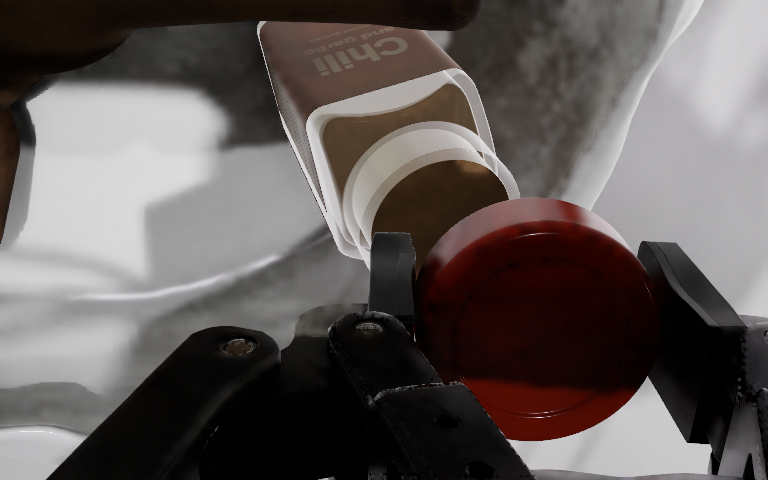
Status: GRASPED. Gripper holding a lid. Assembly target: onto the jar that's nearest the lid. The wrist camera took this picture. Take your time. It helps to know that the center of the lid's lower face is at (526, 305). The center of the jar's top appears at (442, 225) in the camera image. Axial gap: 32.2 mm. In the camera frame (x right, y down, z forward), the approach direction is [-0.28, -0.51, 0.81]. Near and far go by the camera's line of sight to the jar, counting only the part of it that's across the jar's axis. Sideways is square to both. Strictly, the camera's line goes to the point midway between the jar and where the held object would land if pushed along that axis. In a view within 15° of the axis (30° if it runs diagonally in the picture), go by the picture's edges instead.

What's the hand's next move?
Tilt the lid's rear end 6.4° to the right and 19.1° further from the camera, pivoting on its leading end. Move the lid 4.8 mm to the left and 3.2 mm nearer to the camera. Then slide it straight on.
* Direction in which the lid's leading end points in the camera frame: [-0.01, -0.34, 0.94]
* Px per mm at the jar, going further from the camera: 3.6
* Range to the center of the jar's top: 18.9 cm
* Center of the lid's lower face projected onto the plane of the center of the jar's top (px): (466, 222)
